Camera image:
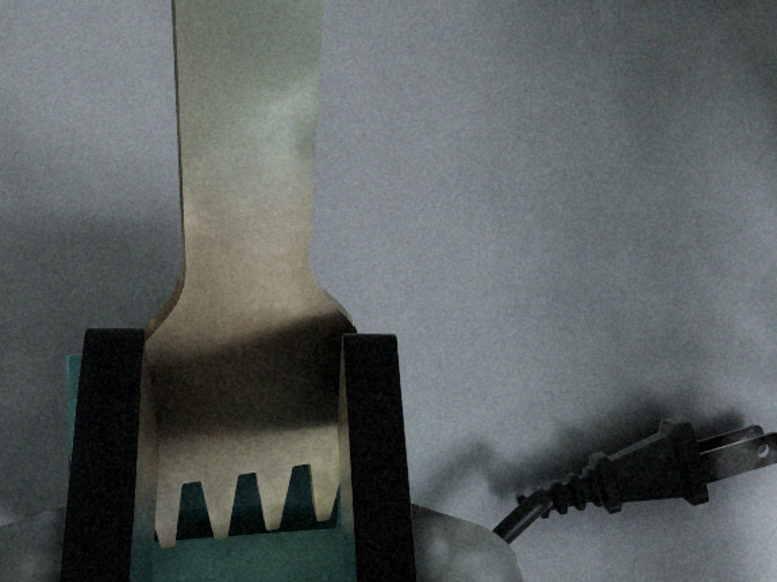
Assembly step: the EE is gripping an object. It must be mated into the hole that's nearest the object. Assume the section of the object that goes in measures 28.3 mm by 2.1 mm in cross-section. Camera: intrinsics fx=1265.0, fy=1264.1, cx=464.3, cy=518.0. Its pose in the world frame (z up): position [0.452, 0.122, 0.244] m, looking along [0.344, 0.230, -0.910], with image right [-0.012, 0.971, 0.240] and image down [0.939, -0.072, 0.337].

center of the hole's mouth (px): (234, 520)
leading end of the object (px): (245, 528)
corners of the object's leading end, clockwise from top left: (157, 537), (327, 508), (330, 519), (160, 548)
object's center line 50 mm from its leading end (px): (246, 270)
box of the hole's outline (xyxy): [122, 498, 344, 544]
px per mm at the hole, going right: 6.9
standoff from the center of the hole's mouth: 0 mm
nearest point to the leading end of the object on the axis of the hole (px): (234, 519)
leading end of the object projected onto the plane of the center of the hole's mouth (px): (245, 529)

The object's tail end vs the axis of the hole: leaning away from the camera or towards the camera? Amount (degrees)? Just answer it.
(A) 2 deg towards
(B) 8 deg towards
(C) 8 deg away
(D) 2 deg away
A

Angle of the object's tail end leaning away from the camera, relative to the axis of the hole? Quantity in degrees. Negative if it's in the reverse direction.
-2

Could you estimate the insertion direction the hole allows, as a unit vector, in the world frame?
[0.86, 0.00, -0.52]

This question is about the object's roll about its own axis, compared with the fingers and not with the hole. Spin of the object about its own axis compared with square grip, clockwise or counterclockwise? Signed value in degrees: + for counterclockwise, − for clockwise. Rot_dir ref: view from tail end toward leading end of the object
+12

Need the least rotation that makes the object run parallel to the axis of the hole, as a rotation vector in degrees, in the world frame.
[0, -2, 0]

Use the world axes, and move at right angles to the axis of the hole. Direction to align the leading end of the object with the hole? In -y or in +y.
-y

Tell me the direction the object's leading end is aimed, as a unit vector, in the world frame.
[0.84, 0.00, -0.55]

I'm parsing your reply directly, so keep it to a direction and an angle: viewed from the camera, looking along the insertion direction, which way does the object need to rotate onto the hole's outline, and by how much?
clockwise 7°

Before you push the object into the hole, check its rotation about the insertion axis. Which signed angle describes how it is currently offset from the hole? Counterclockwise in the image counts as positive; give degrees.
+7°

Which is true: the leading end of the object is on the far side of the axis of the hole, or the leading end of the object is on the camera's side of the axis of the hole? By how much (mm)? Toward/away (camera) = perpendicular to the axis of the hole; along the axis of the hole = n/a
camera's side, 2 mm

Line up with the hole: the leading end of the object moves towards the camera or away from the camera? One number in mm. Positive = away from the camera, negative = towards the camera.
+2
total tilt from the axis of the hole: 2 deg
